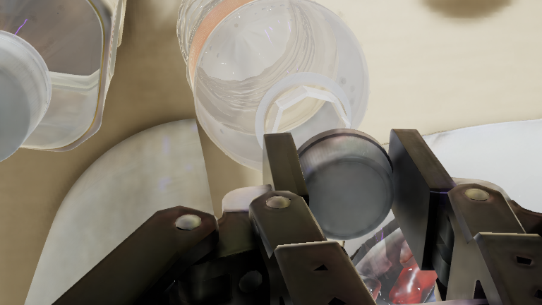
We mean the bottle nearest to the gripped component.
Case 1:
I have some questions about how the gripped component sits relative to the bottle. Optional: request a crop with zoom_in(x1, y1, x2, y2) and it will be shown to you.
zoom_in(210, 50, 430, 270)
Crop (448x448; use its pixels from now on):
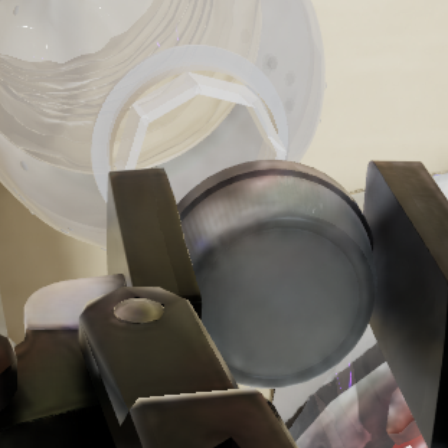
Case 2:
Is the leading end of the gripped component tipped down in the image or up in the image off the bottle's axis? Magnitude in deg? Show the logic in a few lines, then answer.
Leading end at (262, 263)
10 mm back along its center line: (276, 298)
If it were straight, that would be at (284, 293)
The difference has a component of 5.2 px down in the image
At about 7.21 px/mm, that's 5.2 / 7.21 = 0.7 mm
Its back end leans asin(0.7 / 10) = 4° that way, so its leading end points up in the image
=> up, 4°
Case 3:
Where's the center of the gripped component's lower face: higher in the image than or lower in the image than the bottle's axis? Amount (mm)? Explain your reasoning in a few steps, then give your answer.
Leading end at (262, 263), bottle at (205, 165)
Gap along the axis ≈ 20.7 mm
Pushed straight on, it lands at (225, 209)
Its miss has a component of 45.3 px down in the image
Scale that way ≈ 6.39 px/mm
Offset = 45.3 / 6.39 = 7.1 mm
=> lower, 7.1 mm
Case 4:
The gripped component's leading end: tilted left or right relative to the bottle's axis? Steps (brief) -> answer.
Leading end at (262, 263)
10 mm back along its center line: (276, 298)
If it were straight, that would be at (284, 293)
The difference has a component of 7.0 px left
At about 7.63 px/mm, that's 7.0 / 7.63 = 0.9 mm
Its back end leans asin(0.9 / 10) = 5° that way, so its leading end points right
=> right
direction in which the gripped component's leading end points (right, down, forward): [-0.08, -0.42, 0.91]
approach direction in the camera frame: [-0.17, -0.35, 0.92]
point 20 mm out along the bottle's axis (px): (240, 213)
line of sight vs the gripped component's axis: 29°
